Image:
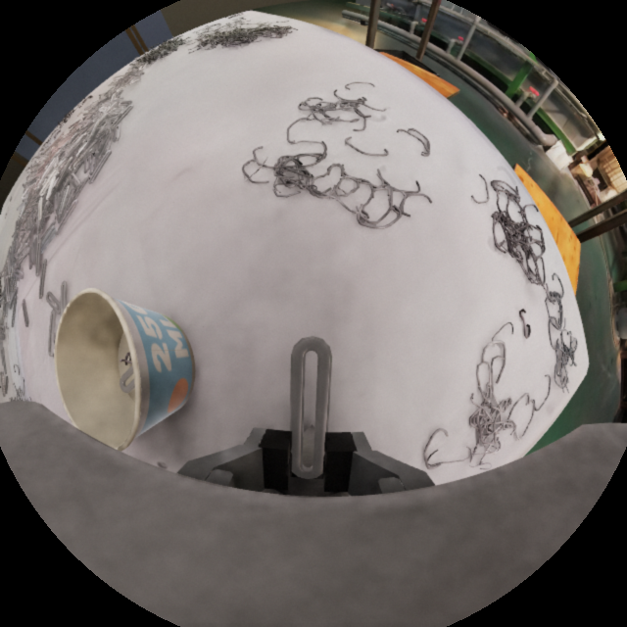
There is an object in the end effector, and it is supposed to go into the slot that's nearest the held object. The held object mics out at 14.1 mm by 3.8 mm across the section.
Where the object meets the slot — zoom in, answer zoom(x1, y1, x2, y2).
zoom(200, 330, 360, 490)
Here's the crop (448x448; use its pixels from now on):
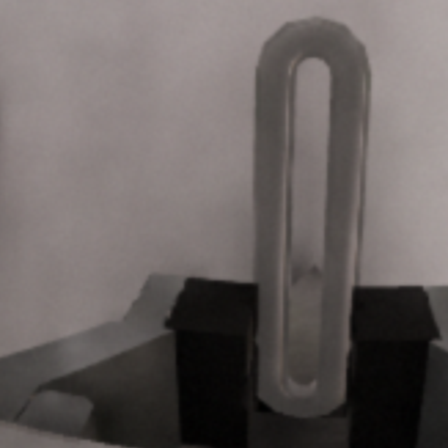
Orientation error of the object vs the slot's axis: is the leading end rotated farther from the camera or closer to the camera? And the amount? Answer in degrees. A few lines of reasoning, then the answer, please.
If it were straight, the object would be seen about 56° from end-on
It's seen about 49° from end-on
Its tail end leans 56 - 49 = 7° closer to the camera, so its leading end points farther from the camera
Answer: farther, 7°
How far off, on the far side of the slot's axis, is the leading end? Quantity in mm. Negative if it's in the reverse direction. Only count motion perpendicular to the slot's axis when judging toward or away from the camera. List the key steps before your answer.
Leading end at [301, 413], slot at [300, 406]
Gap along the axis ≈ 0.4 mm
Pushed straight in, it lands at [301, 415]
Its miss has a component of 9.4 px closer to the camera
Scale that way ≈ 3.47 px/mm
Offset = 9.4 / 3.47 = 2.7 mm
Answer: -2.7
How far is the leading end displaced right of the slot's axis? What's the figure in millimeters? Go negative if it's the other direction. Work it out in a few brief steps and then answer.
Leading end at [301, 413], slot at [300, 406]
Gap along the axis ≈ 0.4 mm
Pushed straight in, it lands at [301, 415]
Its miss has a component of 1.2 px right
Scale that way ≈ 6.71 px/mm
Offset = 1.2 / 6.71 = 0.2 mm
Answer: 0.2
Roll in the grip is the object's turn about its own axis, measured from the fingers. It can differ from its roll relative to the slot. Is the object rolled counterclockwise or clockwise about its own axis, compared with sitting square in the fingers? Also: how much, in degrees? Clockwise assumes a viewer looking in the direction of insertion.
clockwise, 1°
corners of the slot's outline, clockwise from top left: [250, 393], [351, 399], [352, 417], [246, 411]
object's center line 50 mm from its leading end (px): [312, 97]
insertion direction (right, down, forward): [-0.04, 0.99, -0.10]
